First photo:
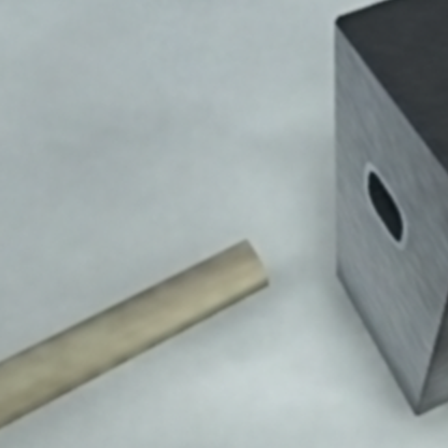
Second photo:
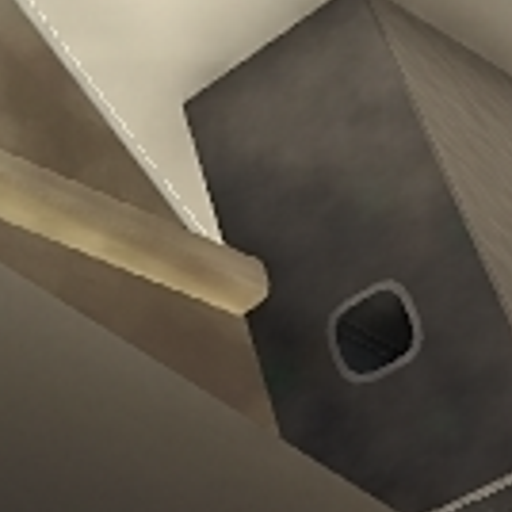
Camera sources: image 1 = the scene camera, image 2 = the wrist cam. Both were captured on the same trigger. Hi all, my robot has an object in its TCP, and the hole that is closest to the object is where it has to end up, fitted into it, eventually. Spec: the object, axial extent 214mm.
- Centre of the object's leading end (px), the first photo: (257,262)
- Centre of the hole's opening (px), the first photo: (384,206)
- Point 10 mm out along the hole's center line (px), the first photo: (306,238)
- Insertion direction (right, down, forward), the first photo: [0.91, -0.36, 0.18]
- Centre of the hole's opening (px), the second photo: (373,332)
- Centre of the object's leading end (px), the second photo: (246,286)
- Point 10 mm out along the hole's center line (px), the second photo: (300,293)
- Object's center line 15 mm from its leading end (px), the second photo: (120,232)
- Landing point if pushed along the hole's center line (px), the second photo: (367,352)
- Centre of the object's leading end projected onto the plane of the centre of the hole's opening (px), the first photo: (390,207)
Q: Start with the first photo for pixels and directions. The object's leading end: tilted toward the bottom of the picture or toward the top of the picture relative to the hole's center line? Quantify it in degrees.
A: 4.0° up
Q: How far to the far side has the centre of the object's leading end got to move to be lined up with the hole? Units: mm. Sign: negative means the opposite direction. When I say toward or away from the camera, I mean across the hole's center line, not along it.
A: 1.9
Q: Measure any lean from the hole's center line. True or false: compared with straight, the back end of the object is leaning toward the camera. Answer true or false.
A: true
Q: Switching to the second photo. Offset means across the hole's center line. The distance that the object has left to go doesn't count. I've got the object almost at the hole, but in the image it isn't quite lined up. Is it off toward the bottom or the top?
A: bottom
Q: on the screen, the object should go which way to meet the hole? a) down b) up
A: b
